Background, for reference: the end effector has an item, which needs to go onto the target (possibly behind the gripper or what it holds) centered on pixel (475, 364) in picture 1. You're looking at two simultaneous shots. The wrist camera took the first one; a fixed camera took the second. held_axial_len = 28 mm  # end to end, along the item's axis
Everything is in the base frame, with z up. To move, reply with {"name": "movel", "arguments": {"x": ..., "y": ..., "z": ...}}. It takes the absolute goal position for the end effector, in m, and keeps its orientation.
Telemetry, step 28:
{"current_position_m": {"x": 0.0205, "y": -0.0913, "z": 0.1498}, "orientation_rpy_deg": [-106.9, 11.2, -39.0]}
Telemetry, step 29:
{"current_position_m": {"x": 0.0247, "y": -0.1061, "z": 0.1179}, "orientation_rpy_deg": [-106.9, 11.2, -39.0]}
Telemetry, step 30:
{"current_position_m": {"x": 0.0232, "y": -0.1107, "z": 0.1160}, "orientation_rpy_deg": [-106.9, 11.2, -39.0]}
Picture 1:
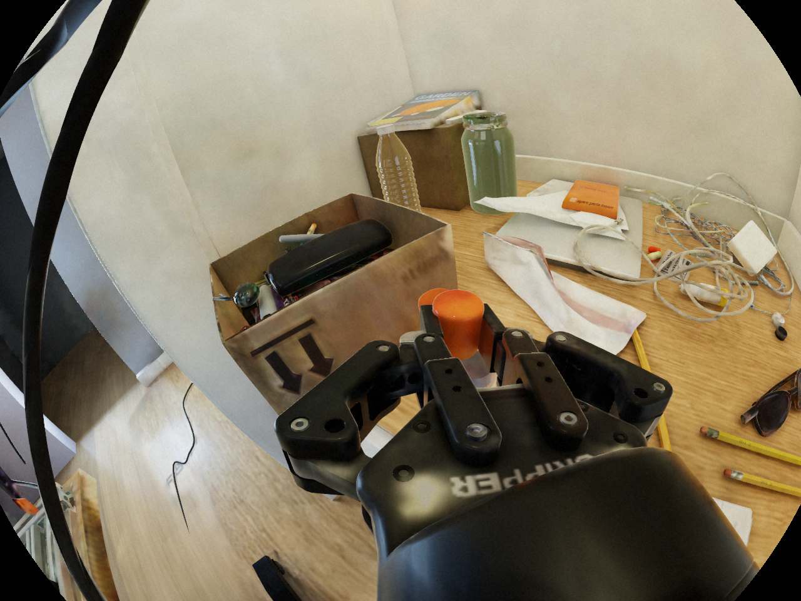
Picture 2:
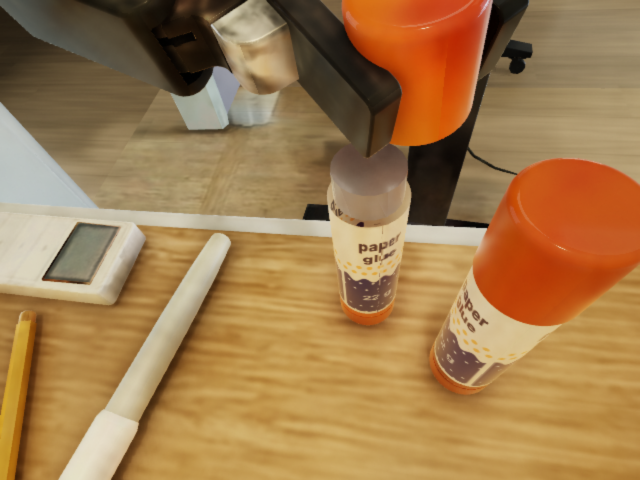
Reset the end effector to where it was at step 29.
{"name": "movel", "arguments": {"x": 0.0247, "y": -0.1061, "z": 0.1179}}
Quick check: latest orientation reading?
[-106.9, 11.2, -39.0]
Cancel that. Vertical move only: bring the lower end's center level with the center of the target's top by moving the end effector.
{"name": "movel", "arguments": {"x": 0.0232, "y": -0.1107, "z": 0.0988}}
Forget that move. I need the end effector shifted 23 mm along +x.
{"name": "movel", "arguments": {"x": 0.0462, "y": -0.1107, "z": 0.1160}}
